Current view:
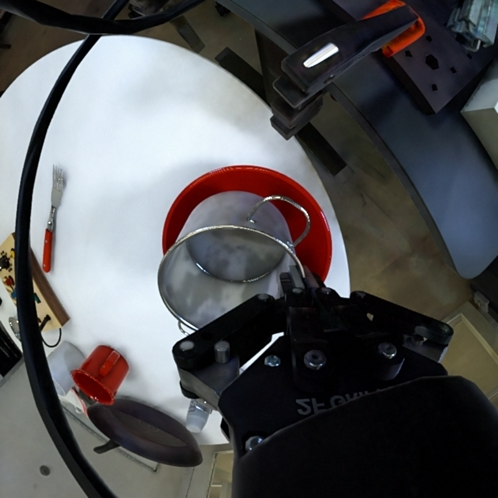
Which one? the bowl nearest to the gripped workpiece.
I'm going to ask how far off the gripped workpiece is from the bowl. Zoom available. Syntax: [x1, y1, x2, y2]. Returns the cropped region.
[110, 100, 420, 410]
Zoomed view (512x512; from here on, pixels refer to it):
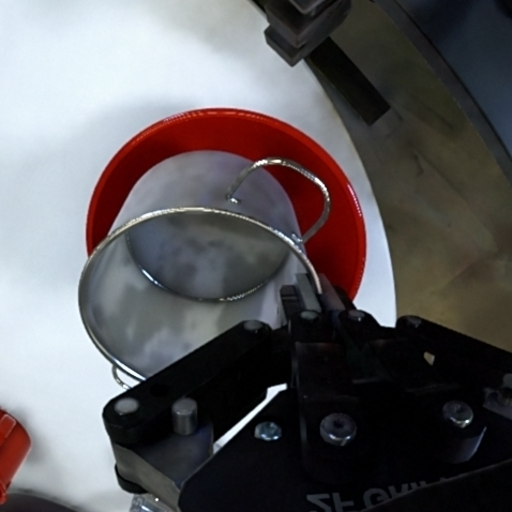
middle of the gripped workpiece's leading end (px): x=208, y=232
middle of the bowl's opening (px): x=220, y=257
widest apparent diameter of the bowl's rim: 268 px
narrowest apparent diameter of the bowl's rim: 246 px
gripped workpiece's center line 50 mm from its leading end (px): x=202, y=292
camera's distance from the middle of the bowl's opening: 22.5 cm
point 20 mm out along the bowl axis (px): x=215, y=273
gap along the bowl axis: 10.1 mm
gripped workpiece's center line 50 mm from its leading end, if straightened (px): x=189, y=274
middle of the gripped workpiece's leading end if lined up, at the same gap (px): x=218, y=265
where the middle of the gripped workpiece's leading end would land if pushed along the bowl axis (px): x=211, y=226
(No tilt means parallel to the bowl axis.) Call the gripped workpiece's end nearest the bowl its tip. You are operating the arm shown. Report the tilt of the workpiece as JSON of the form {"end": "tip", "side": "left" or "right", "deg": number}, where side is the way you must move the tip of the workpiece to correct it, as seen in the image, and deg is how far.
{"end": "tip", "side": "right", "deg": 8}
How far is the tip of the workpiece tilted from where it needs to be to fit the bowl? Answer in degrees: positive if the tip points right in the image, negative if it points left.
-8°
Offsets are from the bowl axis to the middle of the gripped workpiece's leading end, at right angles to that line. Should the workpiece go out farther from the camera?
Yes
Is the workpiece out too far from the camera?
No
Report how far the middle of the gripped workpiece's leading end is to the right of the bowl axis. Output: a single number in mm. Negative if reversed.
-10.6
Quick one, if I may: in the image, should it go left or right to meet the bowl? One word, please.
right
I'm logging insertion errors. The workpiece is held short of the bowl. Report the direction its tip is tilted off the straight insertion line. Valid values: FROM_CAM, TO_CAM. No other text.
TO_CAM
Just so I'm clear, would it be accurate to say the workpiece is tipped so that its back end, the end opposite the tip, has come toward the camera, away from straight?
No
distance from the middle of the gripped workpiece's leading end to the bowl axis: 18.5 mm
